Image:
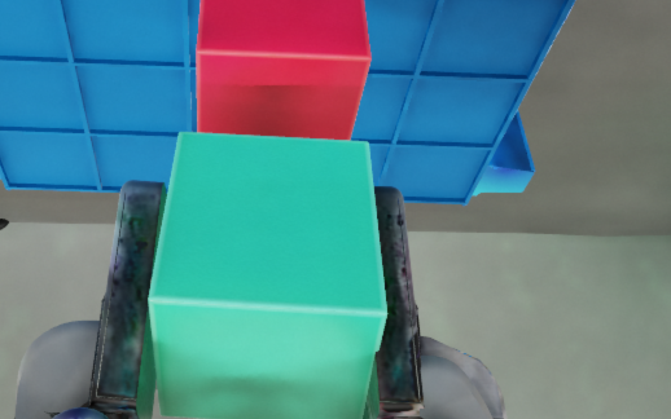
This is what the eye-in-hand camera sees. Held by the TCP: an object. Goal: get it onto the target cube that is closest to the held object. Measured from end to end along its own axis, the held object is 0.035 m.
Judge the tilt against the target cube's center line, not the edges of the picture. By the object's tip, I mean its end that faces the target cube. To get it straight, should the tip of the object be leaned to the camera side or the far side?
Lean it 11° to the camera side.
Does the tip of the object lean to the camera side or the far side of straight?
It leans to the far side, by 11°.
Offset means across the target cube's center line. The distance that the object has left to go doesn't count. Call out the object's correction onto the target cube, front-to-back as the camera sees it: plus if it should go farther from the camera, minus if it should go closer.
-1.4 mm
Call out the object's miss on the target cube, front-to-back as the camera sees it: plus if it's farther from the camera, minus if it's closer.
+1.4 mm
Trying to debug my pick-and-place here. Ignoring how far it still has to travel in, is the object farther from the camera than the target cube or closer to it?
Farther
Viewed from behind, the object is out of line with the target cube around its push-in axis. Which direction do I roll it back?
Clockwise
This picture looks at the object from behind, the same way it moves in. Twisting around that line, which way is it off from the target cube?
Counterclockwise.
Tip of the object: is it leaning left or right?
Right.
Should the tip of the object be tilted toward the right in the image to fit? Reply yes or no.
no
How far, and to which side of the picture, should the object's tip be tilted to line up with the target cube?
2° to the left
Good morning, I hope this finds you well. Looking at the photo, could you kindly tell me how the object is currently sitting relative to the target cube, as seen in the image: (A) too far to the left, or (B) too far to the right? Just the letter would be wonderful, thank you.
A
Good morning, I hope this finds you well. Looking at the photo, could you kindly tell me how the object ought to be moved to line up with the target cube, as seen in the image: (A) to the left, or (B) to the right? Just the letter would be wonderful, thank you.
B
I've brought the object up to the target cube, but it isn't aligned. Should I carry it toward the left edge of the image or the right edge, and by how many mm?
The right edge, 1.7 mm
